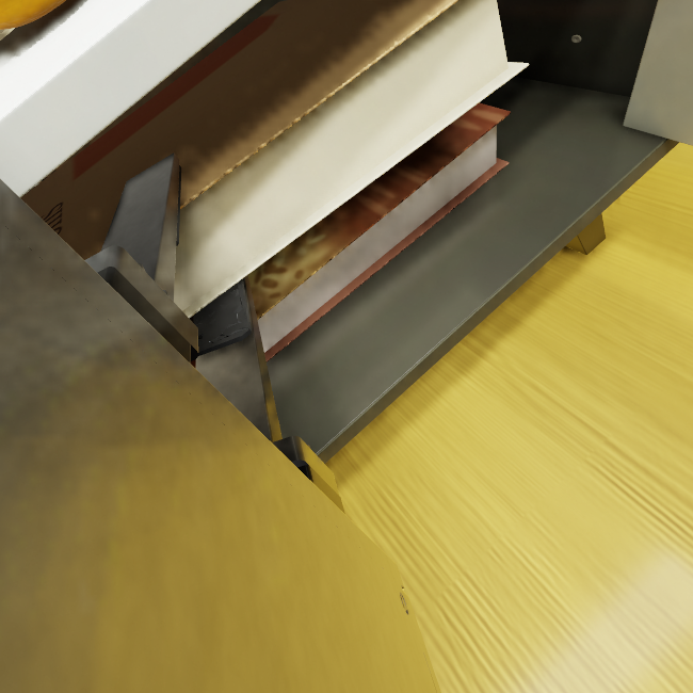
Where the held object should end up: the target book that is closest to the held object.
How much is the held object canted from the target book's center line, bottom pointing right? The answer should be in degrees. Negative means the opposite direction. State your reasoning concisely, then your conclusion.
Bottom at [208, 186]
30 mm back along its center line: [179, 144]
If it were straight, that would be at [182, 147]
The difference has a component of 1.0 px left
At about 1.91 px/mm, that's 1.0 / 1.91 = 0.5 mm
Its tail end leans asin(0.5 / 30) = 1° that way, so its bottom points right
Final answer: 1

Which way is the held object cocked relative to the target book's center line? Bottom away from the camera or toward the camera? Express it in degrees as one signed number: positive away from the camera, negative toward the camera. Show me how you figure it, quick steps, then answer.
If it were straight, the held object would be seen about 54° from end-on
It's seen about 65° from end-on
Its tail end leans 65 - 54 = 11° away from the camera, so its bottom points toward the camera
Final answer: -11

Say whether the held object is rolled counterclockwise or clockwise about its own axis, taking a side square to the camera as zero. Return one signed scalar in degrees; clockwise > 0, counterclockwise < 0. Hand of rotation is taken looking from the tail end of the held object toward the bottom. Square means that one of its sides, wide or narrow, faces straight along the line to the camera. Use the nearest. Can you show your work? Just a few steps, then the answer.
Across its bottom, its midline runs from [40, 311] to [379, 57]
Square to the camera, that would run from [42, 303] to [388, 58]
So it's rolled about 4° counterclockwise
Final answer: -4

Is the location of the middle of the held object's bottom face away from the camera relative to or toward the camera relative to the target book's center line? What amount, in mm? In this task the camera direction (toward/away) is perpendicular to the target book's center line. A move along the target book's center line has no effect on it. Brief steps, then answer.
Bottom at [208, 186], target book at [236, 198]
Gap along the axis ≈ 42.6 mm
Pushed straight on, it lands at [239, 231]
Its miss has a component of 28.3 px toward the camera
Scale that way ≈ 1.01 px/mm
Offset = 28.3 / 1.01 = 28.0 mm
Final answer: toward, 28.0 mm

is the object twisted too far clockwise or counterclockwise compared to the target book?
clockwise
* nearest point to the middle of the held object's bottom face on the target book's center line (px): [208, 153]
